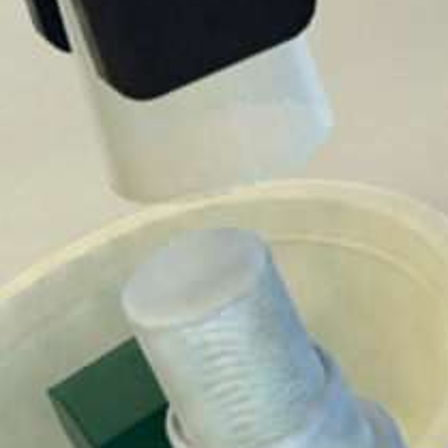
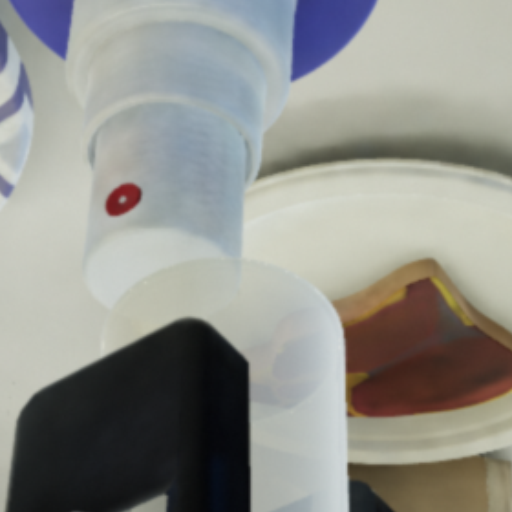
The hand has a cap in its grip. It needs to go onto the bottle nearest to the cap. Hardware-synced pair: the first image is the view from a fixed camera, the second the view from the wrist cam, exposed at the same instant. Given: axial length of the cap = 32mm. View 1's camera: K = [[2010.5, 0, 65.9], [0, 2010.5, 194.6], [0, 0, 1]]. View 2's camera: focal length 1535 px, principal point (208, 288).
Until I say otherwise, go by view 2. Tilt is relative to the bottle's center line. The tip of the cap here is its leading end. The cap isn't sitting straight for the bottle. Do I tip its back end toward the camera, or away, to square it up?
Away
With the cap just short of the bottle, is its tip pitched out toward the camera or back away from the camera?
Back away from the camera
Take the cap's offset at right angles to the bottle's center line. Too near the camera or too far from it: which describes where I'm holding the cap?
Too near the camera.
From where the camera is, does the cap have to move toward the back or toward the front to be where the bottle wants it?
back
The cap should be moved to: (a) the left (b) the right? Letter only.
a
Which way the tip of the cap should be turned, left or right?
It should be turned to the right.
